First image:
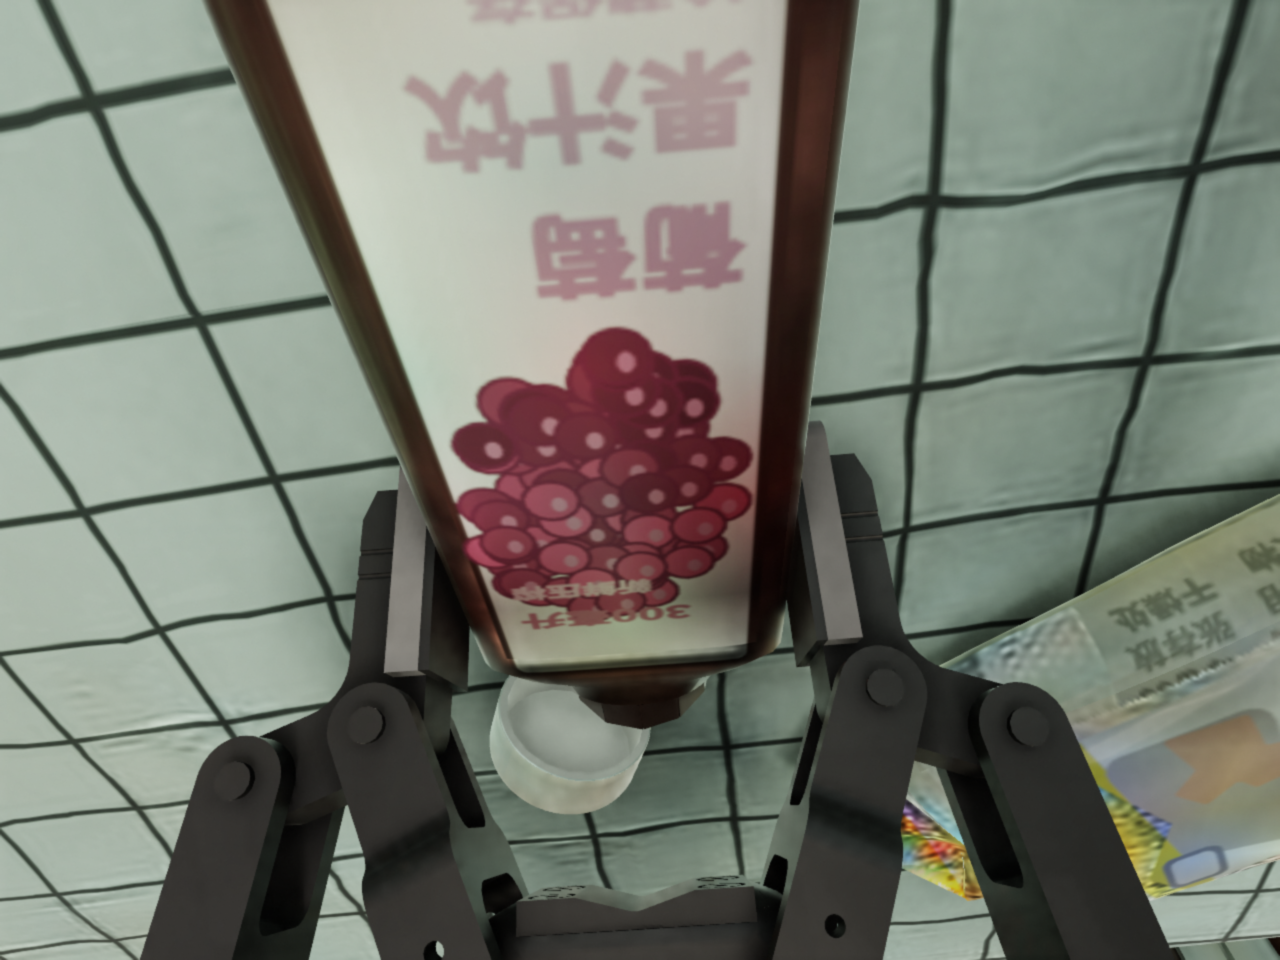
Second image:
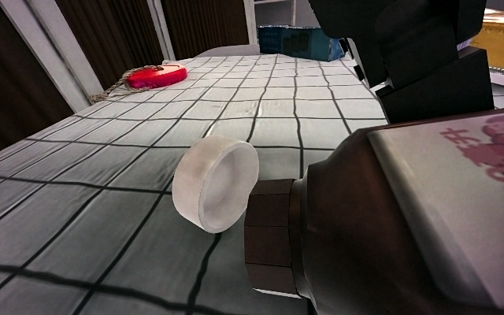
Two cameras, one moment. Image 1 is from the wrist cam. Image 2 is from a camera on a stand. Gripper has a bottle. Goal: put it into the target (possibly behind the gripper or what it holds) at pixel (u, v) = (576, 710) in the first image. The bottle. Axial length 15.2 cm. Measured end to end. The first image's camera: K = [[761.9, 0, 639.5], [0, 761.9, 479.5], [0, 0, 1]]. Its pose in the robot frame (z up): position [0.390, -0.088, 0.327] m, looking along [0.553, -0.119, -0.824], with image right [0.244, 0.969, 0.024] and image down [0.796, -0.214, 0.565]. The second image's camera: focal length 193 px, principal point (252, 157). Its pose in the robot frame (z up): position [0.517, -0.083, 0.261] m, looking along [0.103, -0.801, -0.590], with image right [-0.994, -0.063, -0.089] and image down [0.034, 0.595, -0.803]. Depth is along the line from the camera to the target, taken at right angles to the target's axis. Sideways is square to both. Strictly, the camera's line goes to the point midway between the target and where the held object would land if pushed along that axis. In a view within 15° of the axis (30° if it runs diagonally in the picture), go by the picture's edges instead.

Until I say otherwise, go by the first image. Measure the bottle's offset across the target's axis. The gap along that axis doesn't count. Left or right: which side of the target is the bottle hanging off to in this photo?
right
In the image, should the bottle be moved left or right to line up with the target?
Left
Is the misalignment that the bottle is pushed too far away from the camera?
Yes
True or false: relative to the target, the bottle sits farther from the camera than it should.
True
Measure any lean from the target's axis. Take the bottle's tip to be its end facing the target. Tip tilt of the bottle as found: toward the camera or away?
As found, the tip is tilted 17.7° away from the camera.
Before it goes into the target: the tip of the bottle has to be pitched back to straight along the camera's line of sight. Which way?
Toward the lens
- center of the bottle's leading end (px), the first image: (640, 663)
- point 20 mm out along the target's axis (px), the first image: (595, 654)
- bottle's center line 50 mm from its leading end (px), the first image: (621, 523)
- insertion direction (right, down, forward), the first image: [-0.27, 0.80, 0.54]
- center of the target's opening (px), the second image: (234, 187)
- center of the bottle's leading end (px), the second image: (263, 231)
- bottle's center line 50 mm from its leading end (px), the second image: (480, 238)
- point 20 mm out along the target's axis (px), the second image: (280, 207)
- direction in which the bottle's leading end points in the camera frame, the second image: [-0.93, 0.11, 0.36]
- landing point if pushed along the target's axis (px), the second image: (216, 206)
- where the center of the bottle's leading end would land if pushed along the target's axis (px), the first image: (618, 717)
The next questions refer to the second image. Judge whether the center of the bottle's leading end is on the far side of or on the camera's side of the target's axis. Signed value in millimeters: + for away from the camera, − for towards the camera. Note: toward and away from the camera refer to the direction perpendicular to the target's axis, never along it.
-5.6
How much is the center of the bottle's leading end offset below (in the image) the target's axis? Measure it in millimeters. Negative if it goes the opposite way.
+9.1
